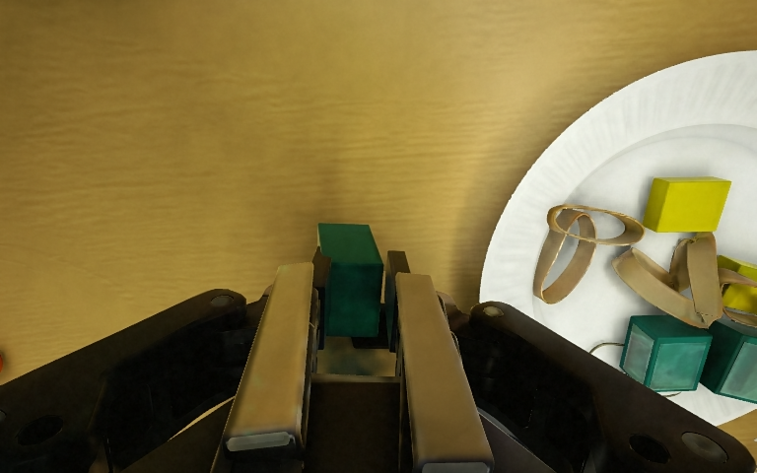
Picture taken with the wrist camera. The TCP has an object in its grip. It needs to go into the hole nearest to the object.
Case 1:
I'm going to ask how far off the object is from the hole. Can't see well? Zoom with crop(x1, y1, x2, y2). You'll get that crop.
crop(210, 170, 450, 410)
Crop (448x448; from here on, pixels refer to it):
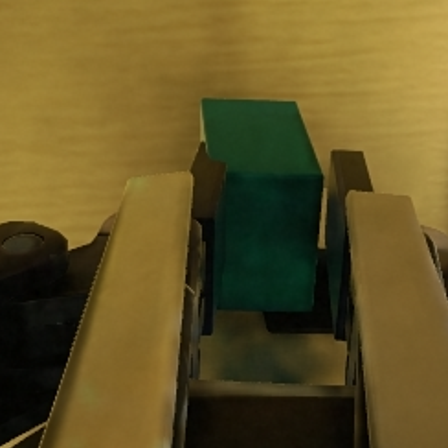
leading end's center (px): (252, 264)
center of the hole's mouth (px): (312, 286)
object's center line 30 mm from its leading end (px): (252, 152)
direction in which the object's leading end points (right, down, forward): [-0.04, 0.87, 0.49]
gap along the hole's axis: 5 mm
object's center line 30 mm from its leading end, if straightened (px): (255, 141)
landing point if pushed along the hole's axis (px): (252, 284)
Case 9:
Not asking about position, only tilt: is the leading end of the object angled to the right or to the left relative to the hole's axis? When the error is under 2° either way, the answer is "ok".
ok
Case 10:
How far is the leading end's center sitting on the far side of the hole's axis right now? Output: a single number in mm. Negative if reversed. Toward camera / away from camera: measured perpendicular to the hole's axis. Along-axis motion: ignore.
0
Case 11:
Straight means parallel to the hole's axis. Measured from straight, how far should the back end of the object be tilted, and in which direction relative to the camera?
10°, away from the camera
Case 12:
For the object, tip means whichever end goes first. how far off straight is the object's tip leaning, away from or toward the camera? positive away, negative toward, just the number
+10°
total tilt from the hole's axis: 10°
